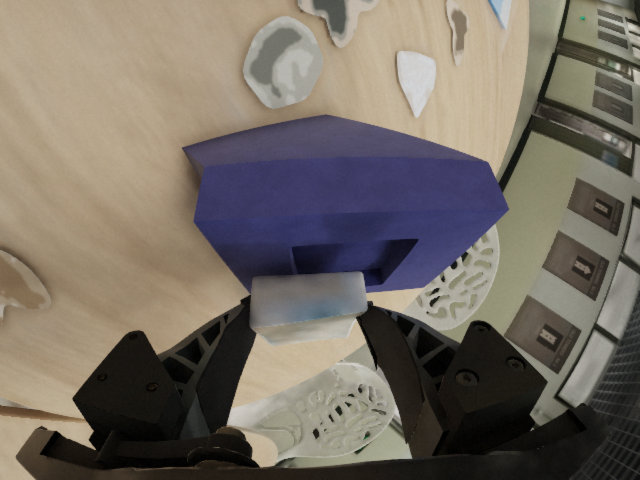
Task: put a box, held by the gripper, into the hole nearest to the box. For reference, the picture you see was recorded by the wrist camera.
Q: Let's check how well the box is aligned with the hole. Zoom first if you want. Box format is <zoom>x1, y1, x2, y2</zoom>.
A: <zoom>60, 100, 440, 480</zoom>
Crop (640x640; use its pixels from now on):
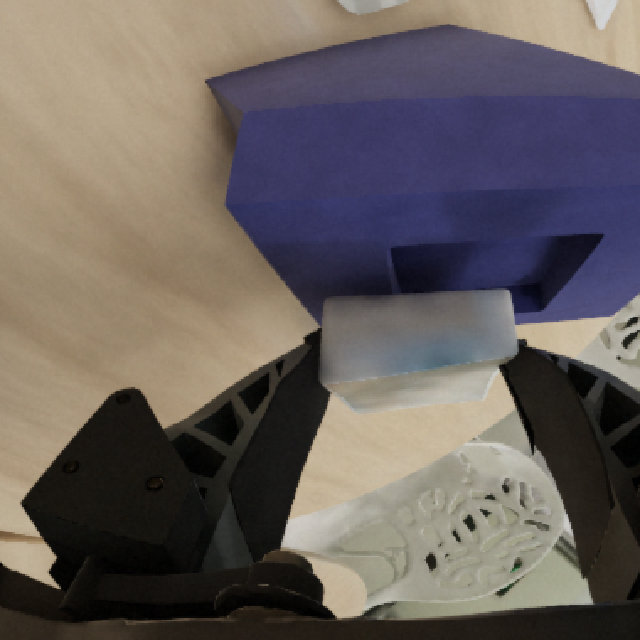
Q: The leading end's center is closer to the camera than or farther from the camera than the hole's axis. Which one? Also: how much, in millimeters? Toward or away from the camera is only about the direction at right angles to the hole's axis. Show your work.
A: Leading end at [418, 330], hole at [484, 286]
Gap along the axis ≈ 7.4 mm
Pushed straight in, it lands at [417, 308]
Its miss has a component of 16.9 px farther from the camera
Scale that way ≈ 1.0 px/mm
Offset = 16.9 / 1.0 = 16.9 mm
So: Farther, 16.9 mm
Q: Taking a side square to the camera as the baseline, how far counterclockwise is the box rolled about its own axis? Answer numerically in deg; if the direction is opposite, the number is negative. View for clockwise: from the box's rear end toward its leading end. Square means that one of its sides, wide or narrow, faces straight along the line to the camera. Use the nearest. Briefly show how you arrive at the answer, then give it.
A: Across its leading end, its midline runs from [341, 332] to [496, 326]
Square to the camera, that would run from [340, 332] to [496, 327]
So it's rolled about 1° counterclockwise
So: 1
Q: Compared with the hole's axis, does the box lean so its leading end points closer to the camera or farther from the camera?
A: Farther
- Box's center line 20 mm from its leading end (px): [420, 390]
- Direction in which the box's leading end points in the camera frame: [-0.05, -0.85, 0.52]
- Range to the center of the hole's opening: 13.9 cm
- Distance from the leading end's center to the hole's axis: 27.0 mm
